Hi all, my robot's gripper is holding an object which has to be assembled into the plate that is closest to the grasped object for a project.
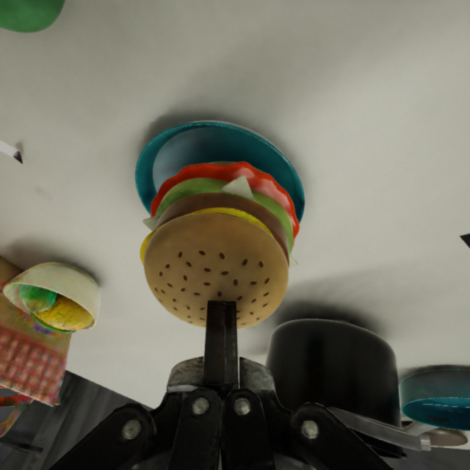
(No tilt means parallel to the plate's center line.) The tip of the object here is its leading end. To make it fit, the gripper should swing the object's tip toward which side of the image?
Right
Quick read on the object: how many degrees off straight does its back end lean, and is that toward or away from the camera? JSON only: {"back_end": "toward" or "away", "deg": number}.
{"back_end": "toward", "deg": 9}
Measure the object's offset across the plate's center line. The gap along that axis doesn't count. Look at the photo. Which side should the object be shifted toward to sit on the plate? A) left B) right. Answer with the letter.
A
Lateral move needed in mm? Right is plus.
-8.4 mm
